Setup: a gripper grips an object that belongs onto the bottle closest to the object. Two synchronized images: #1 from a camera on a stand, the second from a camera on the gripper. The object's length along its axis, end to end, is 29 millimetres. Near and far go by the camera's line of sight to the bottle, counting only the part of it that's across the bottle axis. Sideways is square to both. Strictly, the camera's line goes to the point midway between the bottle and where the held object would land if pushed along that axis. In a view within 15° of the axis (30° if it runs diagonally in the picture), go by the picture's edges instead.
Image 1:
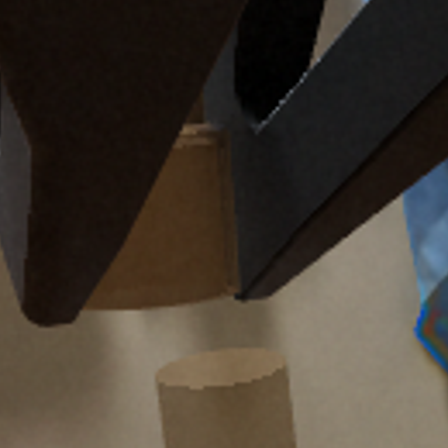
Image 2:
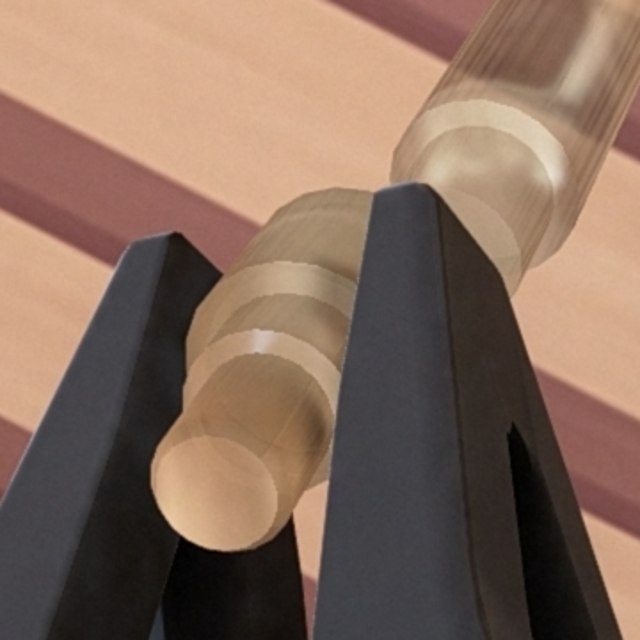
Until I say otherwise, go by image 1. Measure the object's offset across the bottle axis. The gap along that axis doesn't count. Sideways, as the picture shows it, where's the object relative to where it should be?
Too far left
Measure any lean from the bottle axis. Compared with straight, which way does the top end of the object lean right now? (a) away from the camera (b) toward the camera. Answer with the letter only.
a
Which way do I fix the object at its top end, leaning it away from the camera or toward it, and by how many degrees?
Toward the camera, 6°
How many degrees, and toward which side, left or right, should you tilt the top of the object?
3 degrees, left
